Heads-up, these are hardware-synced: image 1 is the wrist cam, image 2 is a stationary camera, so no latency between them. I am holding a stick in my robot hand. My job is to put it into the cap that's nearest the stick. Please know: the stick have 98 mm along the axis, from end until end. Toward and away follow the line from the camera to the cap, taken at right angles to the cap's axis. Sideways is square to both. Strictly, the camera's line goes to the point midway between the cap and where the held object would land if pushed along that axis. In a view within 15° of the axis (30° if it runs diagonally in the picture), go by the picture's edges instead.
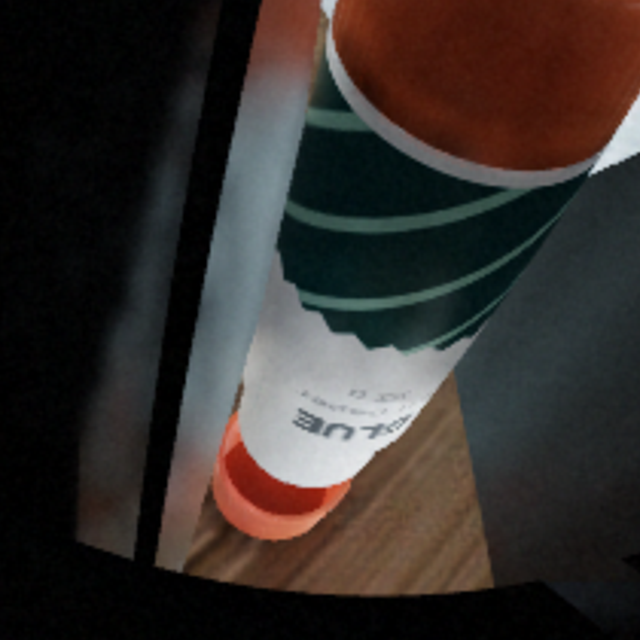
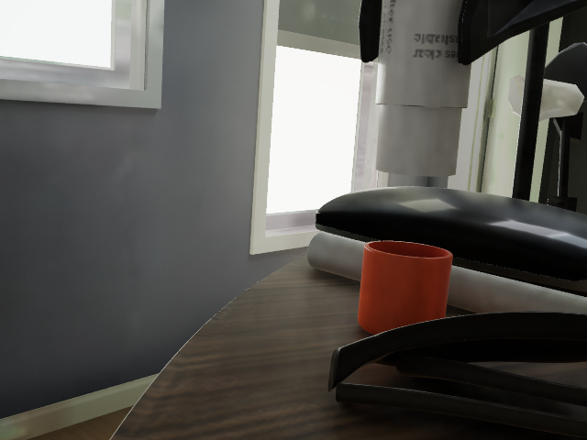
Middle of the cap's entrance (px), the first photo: (287, 456)
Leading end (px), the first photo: (309, 421)
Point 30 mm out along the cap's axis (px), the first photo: (313, 408)
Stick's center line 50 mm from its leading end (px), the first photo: (388, 258)
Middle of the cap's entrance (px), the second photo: (408, 249)
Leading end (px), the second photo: (415, 171)
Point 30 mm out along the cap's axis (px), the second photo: (418, 149)
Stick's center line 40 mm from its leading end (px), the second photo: (426, 32)
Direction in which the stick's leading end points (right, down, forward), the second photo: [-0.04, 0.98, 0.20]
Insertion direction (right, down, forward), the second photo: [-0.08, 0.99, 0.14]
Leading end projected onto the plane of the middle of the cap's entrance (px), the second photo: (406, 248)
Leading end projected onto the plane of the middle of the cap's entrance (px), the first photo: (289, 457)
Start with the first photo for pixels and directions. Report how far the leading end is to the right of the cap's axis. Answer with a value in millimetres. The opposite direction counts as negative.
0.4
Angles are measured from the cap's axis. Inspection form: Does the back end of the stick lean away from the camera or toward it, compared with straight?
The back end leans 4° away from the camera.
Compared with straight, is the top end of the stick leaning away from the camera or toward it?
Away
